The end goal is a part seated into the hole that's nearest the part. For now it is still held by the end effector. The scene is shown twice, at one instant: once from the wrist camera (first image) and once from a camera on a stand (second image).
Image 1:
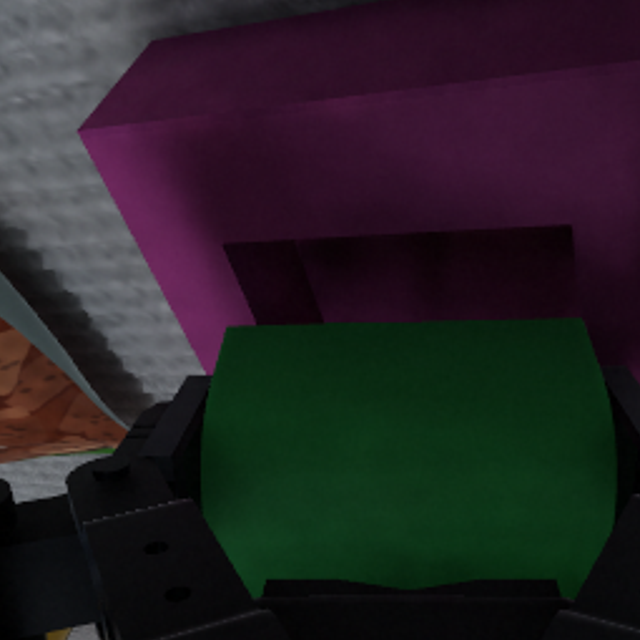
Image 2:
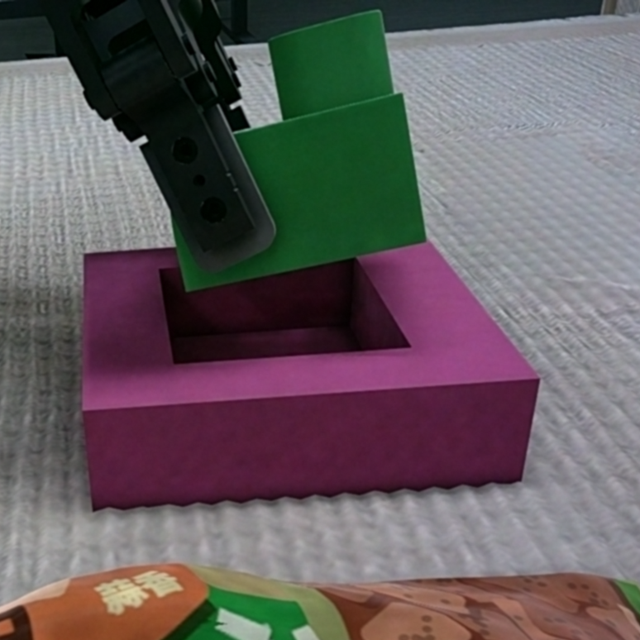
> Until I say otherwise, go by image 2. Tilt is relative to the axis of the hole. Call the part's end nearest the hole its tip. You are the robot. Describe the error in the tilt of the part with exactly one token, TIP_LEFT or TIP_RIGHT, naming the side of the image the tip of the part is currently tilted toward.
TIP_RIGHT

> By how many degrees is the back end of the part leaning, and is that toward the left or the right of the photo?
12°, toward the left.

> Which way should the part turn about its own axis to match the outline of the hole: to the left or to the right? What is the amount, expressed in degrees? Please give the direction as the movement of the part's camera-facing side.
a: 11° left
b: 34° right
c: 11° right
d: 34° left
c

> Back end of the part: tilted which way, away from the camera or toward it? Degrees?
Away from the camera, 15°

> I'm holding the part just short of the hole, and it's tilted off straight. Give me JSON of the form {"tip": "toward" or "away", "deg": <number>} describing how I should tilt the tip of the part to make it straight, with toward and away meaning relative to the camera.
{"tip": "away", "deg": 15}
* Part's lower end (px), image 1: (401, 460)
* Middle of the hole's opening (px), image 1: (417, 368)
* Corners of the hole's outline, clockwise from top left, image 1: (220, 243), (572, 224), (590, 478), (317, 461)
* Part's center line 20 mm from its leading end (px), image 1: (403, 530)
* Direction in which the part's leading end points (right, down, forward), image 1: [0.05, -0.65, 0.76]
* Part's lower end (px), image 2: (305, 250)
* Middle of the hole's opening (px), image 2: (273, 304)
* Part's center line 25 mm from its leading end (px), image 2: (288, 164)
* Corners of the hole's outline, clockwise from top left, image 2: (158, 268), (355, 254), (412, 347), (173, 364)
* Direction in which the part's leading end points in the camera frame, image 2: [0.23, 0.94, 0.24]
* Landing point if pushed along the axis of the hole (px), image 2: (303, 303)
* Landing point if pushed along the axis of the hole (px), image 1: (421, 398)

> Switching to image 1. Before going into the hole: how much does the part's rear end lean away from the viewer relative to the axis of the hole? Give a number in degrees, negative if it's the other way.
-16

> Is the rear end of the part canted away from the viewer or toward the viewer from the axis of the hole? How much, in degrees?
16° toward
